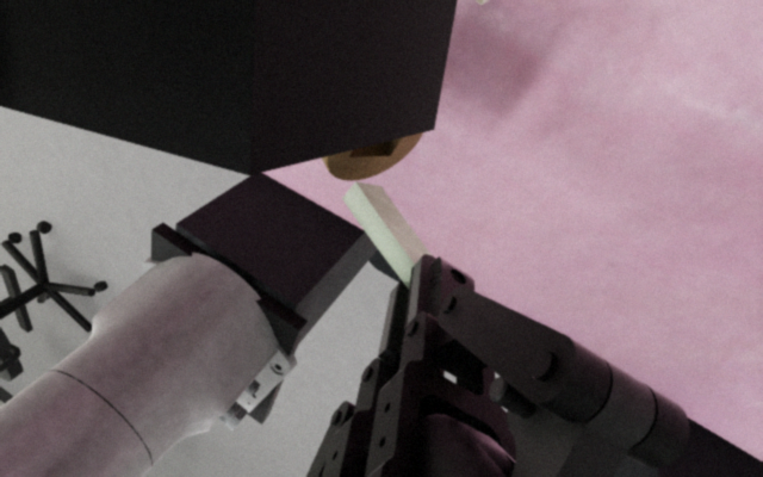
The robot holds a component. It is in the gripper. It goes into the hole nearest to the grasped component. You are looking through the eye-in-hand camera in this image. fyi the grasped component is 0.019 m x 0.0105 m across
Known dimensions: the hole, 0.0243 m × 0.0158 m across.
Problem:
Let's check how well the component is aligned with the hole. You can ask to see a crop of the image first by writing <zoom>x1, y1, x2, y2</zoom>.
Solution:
<zoom>220, 80, 440, 300</zoom>
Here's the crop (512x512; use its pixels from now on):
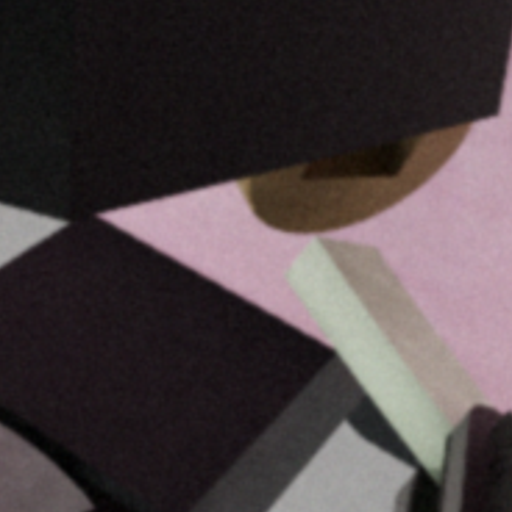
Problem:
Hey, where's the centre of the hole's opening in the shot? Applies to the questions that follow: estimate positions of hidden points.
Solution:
[367, 149]
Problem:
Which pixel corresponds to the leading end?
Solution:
[330, 260]
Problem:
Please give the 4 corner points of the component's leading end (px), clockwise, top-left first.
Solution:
[315, 235], [375, 246], [344, 283], [283, 275]
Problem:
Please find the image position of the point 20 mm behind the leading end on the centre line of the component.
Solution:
[392, 339]
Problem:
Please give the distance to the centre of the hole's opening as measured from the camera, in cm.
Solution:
21.1 cm
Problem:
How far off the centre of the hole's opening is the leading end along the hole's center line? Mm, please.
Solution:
15.7 mm
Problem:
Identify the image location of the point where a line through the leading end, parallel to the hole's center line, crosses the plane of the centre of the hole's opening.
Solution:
[293, 197]
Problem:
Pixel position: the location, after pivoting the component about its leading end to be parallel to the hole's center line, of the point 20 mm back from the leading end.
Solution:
[381, 346]
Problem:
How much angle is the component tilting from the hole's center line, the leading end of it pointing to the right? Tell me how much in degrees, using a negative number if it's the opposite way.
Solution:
-7
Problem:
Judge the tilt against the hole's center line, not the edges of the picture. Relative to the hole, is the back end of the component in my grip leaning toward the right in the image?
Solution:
Yes
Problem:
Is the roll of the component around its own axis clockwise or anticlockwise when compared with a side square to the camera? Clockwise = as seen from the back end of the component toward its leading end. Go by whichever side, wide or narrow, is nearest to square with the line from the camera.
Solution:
Anticlockwise
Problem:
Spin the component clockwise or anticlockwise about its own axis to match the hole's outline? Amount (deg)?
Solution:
18° anticlockwise
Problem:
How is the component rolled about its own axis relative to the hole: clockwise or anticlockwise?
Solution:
Clockwise
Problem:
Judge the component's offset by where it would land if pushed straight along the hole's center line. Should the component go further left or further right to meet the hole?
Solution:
right
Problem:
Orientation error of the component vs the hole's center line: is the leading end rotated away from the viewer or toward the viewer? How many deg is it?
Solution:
0°
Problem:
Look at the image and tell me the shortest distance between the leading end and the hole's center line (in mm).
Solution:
16.7
